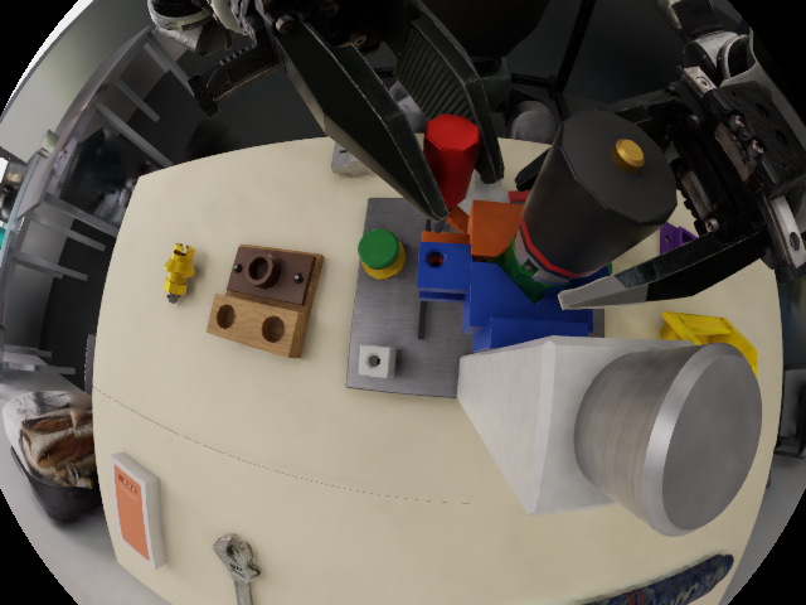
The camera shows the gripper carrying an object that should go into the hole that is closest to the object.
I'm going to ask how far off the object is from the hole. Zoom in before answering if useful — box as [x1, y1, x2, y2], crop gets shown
[370, 180, 500, 310]
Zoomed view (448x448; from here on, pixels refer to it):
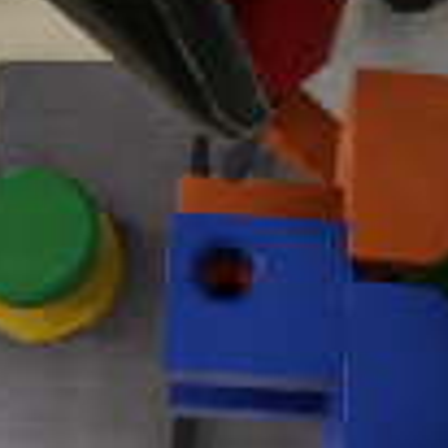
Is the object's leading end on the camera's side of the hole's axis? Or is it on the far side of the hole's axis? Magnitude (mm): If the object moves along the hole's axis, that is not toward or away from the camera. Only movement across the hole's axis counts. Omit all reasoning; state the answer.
10 mm to the far side
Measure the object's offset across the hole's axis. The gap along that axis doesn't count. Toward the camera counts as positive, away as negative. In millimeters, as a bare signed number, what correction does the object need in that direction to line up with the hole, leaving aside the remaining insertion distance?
10
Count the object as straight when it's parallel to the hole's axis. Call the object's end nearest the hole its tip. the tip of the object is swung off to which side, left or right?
left
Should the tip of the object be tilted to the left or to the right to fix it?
The tip should be tilted to the right.
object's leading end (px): (230, 175)
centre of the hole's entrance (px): (226, 269)
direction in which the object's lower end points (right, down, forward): [0.03, 0.22, 0.98]
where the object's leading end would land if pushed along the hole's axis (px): (230, 198)
